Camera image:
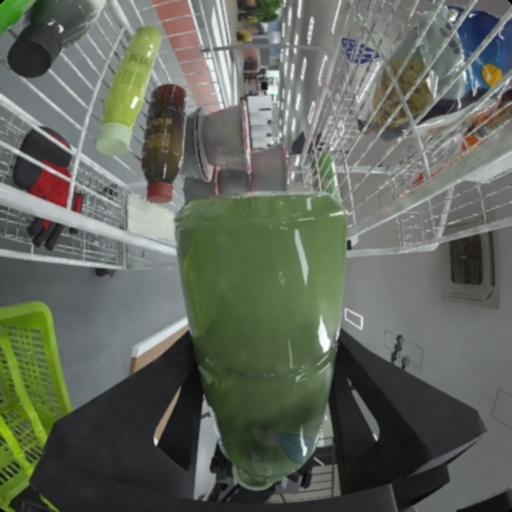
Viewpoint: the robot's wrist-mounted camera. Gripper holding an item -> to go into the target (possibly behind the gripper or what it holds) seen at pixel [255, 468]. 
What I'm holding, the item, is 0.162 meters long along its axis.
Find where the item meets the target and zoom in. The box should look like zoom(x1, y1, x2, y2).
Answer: zoom(180, 352, 340, 512)
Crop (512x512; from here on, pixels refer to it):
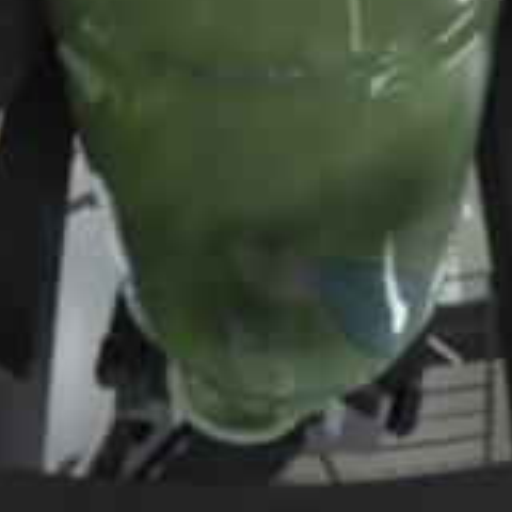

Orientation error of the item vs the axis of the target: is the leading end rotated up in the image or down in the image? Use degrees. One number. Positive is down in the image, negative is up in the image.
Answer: +14

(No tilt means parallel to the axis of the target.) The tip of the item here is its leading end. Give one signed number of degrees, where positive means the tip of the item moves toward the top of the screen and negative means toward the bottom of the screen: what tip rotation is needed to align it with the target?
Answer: 14

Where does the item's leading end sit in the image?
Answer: (286, 367)

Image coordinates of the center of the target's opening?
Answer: (243, 372)

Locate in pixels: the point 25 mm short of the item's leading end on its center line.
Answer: (285, 314)

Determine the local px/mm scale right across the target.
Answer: 4.8

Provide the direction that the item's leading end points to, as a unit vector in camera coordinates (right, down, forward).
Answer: [0.05, 0.96, 0.28]

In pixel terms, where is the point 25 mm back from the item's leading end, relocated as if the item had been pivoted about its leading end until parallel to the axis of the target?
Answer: (284, 344)

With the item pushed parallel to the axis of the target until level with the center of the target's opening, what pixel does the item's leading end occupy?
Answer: (286, 372)

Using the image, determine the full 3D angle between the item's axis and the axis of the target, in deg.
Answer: 14
